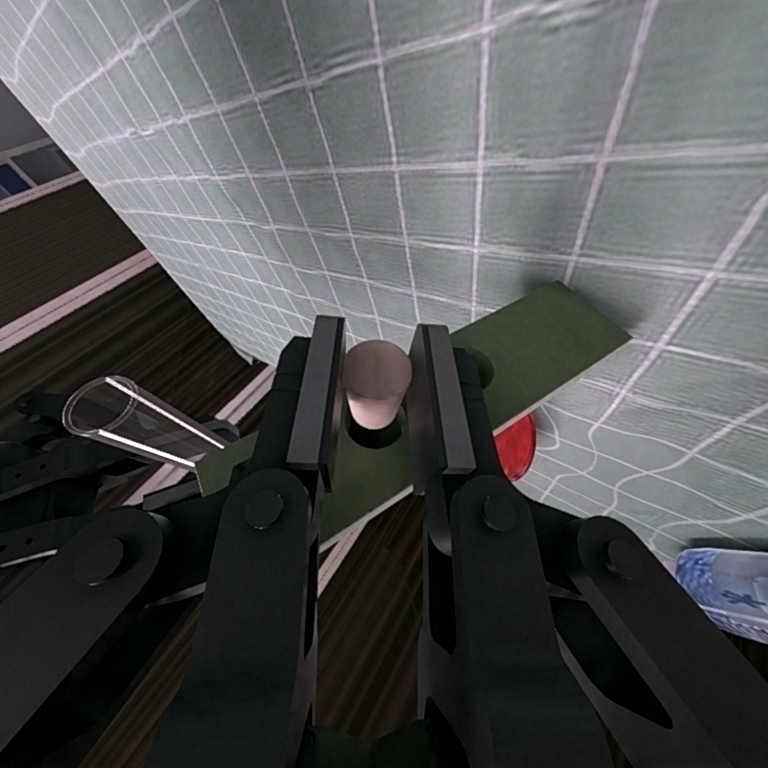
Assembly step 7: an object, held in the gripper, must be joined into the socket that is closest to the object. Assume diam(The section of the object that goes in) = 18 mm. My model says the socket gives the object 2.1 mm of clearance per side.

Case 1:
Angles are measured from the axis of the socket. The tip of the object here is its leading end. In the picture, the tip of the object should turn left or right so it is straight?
right
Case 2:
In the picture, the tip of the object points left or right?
left
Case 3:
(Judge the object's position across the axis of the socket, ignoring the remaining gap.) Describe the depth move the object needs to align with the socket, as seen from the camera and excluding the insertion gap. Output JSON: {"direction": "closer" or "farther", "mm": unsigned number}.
{"direction": "closer", "mm": 2}
